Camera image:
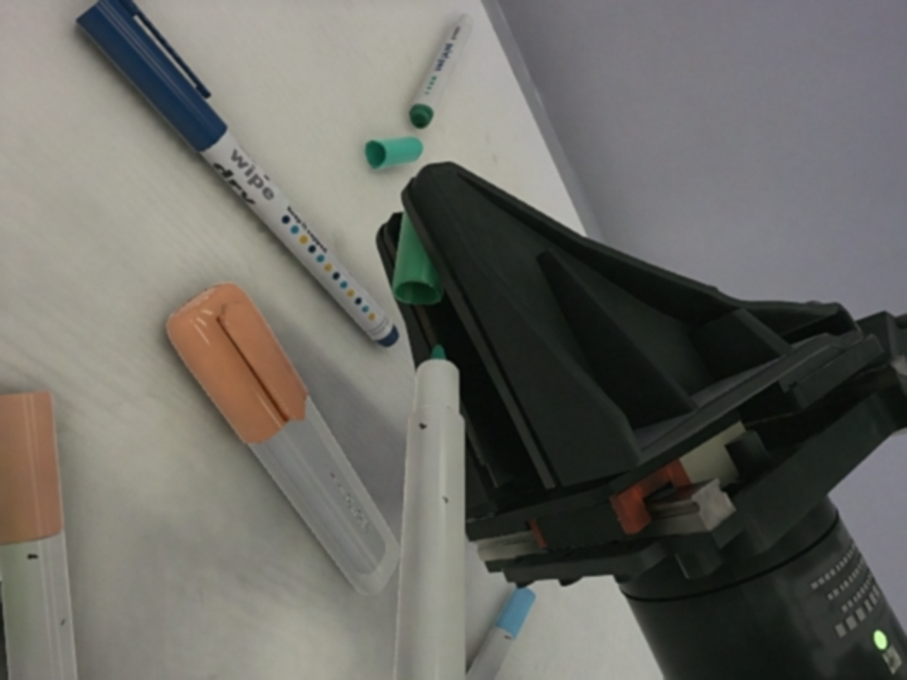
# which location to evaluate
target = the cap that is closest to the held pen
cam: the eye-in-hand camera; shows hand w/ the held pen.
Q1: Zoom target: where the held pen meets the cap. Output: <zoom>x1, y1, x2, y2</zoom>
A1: <zoom>280, 180, 600, 500</zoom>
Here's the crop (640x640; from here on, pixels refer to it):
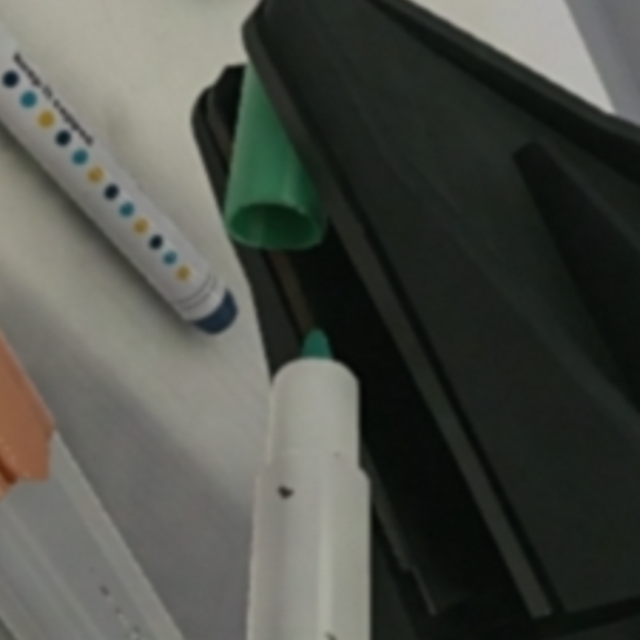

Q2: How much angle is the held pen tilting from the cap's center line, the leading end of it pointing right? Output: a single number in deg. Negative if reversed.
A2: -3

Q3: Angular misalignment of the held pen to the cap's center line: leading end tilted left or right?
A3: Left
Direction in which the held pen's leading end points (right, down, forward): [0.01, -0.83, 0.56]
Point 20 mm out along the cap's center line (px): (253,381)

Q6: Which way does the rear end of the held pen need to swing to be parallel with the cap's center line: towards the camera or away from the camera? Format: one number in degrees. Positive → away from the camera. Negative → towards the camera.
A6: 7
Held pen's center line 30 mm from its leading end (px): (309,582)
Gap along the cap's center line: 12.3 mm

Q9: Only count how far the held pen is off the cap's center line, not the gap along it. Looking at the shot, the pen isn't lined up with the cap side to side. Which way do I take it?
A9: Left

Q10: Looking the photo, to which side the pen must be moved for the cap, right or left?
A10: Left
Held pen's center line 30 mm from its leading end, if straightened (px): (289,592)
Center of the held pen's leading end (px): (316,331)
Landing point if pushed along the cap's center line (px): (325,239)
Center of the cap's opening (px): (273,226)
